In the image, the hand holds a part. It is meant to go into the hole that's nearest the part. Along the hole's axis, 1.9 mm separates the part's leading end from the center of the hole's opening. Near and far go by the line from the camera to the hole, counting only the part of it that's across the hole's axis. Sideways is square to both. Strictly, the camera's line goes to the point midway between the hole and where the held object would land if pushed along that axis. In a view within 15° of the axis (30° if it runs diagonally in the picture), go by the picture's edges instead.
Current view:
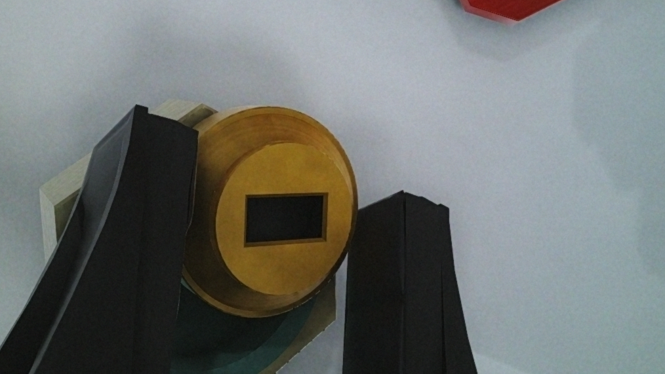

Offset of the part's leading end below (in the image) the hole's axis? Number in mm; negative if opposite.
-15.6
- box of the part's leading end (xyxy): [152, 105, 336, 304]
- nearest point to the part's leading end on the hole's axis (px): (214, 271)
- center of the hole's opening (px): (211, 269)
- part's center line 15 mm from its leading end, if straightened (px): (281, 220)
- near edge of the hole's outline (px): (123, 219)
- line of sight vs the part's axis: 26.0°
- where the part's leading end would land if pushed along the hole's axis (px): (247, 204)
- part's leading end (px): (250, 206)
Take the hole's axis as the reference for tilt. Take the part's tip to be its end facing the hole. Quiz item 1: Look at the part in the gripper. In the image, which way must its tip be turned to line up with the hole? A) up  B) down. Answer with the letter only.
A
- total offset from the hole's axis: 15.7 mm
